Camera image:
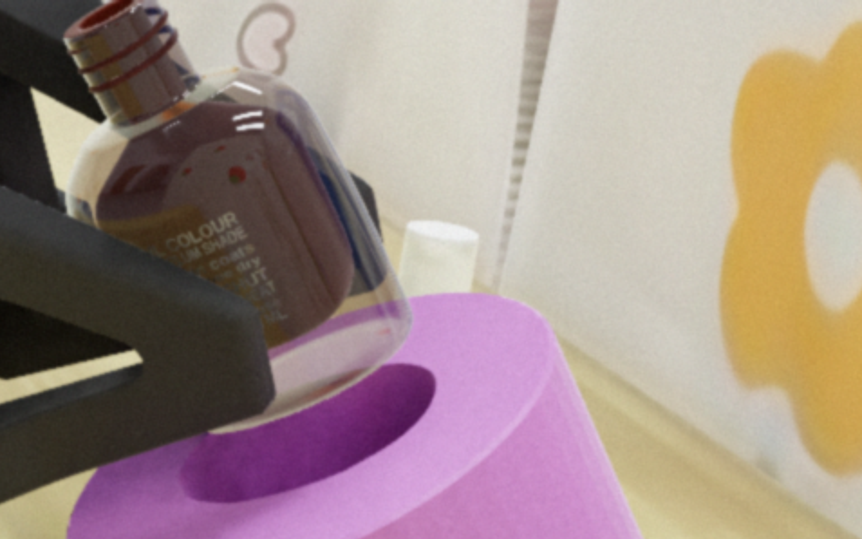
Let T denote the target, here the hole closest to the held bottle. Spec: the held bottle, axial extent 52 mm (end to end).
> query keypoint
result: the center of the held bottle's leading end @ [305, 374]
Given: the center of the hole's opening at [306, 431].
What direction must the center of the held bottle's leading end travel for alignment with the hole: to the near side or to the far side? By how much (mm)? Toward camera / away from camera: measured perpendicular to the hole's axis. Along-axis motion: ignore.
2.9 mm to the far side
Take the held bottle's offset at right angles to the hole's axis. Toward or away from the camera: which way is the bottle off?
Toward the camera
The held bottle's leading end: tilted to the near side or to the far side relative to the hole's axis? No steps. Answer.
near side
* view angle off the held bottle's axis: 71.8°
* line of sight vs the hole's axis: 66.7°
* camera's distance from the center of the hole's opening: 38.3 cm
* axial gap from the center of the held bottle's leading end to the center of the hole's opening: 8.3 mm
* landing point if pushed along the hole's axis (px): [331, 429]
